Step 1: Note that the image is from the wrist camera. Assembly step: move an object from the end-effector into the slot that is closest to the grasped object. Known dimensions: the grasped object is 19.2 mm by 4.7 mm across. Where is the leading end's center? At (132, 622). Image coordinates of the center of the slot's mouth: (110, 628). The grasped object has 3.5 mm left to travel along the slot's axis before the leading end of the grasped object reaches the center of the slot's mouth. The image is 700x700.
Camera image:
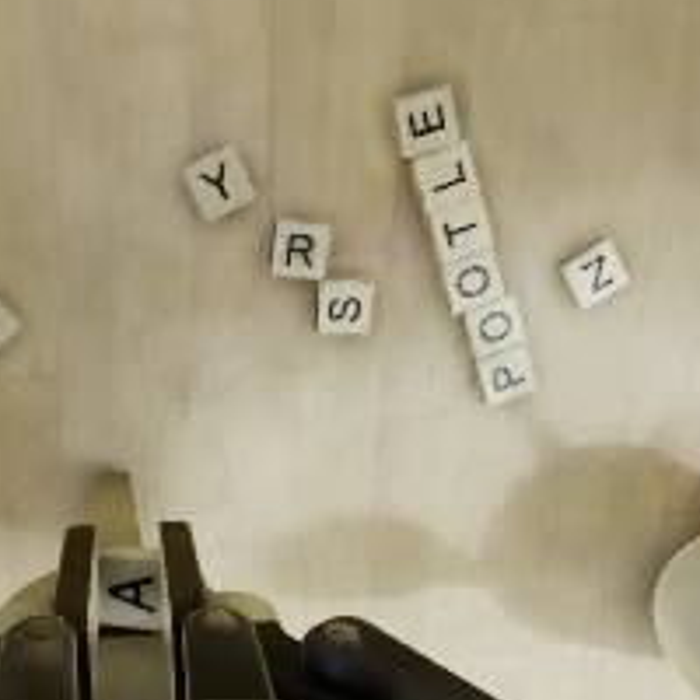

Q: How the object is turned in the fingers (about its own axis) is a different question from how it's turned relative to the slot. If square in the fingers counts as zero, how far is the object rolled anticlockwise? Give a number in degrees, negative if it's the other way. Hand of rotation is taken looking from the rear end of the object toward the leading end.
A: -13
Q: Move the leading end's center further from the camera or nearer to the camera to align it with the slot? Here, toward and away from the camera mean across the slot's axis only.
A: Further
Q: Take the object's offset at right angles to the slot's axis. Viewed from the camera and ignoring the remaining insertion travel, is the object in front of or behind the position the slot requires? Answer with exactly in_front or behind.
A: in_front
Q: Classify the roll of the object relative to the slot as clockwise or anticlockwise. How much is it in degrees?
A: Clockwise, 13°
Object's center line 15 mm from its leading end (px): (130, 567)
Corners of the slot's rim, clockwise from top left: (69, 622), (151, 618), (152, 634), (67, 638)
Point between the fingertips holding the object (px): (128, 561)
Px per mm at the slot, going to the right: 4.1
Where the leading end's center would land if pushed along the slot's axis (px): (133, 635)
